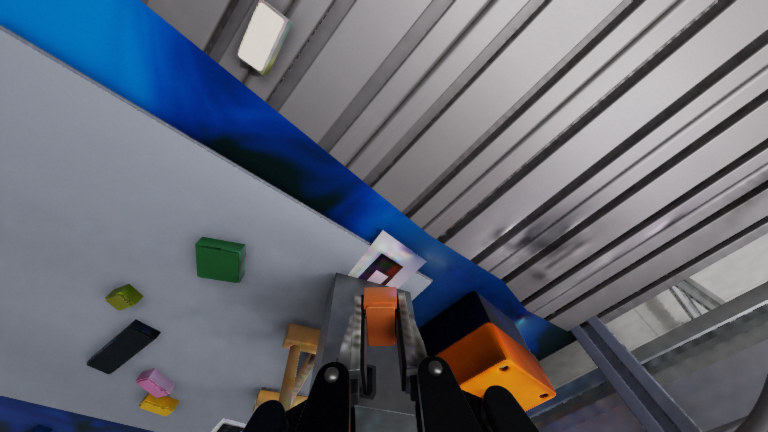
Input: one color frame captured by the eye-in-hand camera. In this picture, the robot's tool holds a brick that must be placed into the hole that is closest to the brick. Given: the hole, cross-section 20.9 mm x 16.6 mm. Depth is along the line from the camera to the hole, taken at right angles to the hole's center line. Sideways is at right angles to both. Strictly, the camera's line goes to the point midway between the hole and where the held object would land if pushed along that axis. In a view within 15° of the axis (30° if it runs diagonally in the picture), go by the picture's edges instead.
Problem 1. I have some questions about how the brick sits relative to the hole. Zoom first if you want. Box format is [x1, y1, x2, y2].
[270, 252, 450, 432]
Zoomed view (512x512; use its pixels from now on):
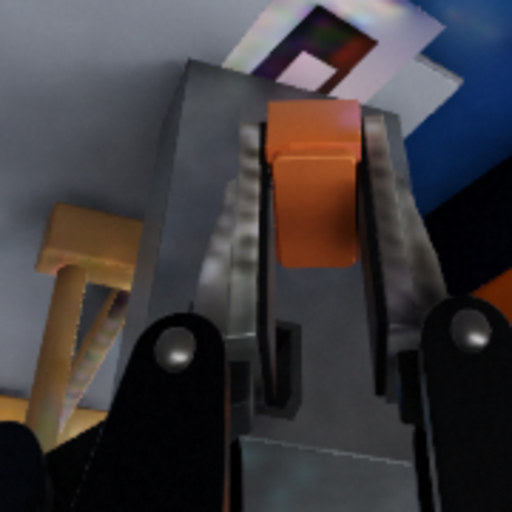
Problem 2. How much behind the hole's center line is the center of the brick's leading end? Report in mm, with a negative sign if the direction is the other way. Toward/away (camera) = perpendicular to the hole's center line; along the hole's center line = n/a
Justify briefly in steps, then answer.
Leading end at [317, 243], hole at [244, 359]
Gap along the axis ≈ 36.9 mm
Pushed straight in, it lands at [253, 354]
Its miss has a component of 10.0 px away from the viewer
Scale that way ≈ 4.5 px/mm
Offset = 10.0 / 4.5 = 2.2 mm
Answer: 2.2
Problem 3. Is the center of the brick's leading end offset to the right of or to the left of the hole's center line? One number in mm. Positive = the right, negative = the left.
1.0
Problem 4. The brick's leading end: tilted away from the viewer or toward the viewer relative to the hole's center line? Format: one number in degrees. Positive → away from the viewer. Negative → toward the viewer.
13
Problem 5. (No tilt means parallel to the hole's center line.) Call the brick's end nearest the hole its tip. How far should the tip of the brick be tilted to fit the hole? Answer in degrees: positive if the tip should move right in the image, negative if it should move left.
-19°
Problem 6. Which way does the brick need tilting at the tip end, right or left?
Left
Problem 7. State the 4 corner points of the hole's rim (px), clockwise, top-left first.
[199, 312], [291, 330], [291, 410], [191, 393]
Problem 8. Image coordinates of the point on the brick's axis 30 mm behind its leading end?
[313, 133]
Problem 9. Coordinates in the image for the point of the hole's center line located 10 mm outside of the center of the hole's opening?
[260, 331]
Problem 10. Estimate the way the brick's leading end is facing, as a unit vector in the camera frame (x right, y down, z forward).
[0.02, 0.85, 0.53]
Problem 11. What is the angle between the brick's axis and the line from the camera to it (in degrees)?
34°
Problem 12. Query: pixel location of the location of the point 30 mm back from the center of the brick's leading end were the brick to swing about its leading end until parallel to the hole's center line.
[381, 133]
